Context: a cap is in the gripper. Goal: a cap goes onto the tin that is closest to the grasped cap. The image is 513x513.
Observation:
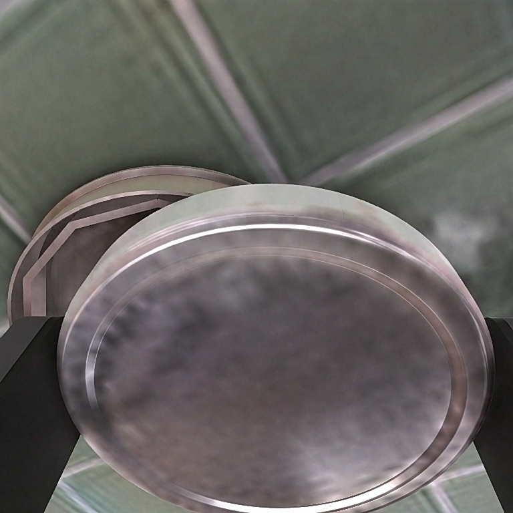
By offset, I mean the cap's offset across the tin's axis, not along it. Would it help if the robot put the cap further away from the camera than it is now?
Yes

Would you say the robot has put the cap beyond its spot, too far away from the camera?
No

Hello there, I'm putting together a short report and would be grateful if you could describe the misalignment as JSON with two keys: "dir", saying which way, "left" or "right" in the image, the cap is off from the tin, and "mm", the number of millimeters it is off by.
{"dir": "right", "mm": 17.3}

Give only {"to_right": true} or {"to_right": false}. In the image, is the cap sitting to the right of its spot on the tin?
{"to_right": true}

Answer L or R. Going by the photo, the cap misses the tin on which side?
R
